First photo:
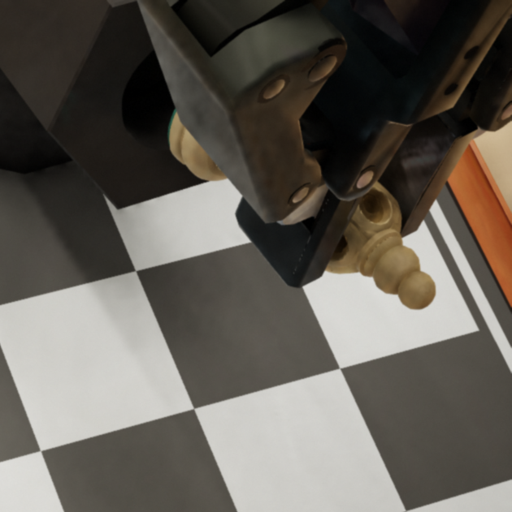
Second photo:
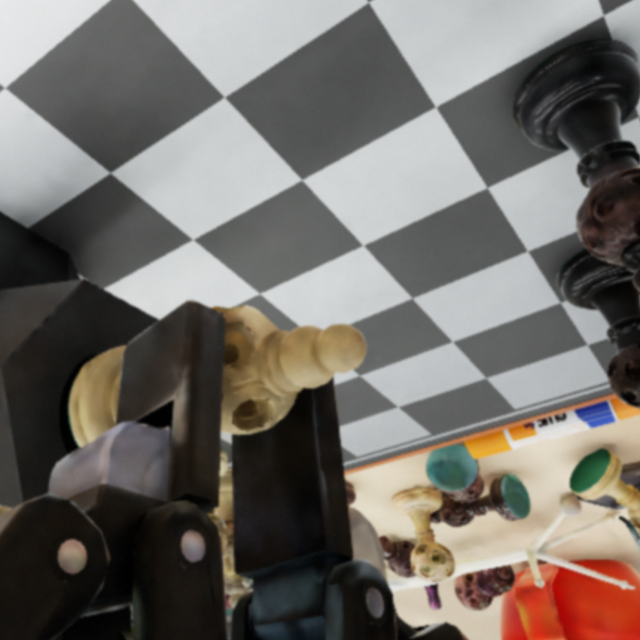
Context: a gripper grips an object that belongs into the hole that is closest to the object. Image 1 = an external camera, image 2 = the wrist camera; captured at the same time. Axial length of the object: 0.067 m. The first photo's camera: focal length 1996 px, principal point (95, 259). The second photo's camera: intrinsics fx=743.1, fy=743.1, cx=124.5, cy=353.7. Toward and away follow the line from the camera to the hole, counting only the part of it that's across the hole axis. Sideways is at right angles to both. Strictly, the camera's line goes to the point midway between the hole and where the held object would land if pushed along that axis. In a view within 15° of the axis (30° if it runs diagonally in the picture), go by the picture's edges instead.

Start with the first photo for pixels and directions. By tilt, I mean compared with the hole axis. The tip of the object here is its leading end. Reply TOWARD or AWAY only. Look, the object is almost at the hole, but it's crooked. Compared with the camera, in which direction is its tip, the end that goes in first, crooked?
TOWARD

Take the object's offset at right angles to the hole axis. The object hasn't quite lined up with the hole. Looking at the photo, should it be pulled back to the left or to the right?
It should be pulled back to the left.

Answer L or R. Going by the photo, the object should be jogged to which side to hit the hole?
L

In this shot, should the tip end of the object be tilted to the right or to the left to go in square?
It should be tilted to the right.

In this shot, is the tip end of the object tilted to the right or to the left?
It's tilted to the left.

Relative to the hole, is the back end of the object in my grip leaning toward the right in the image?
Yes
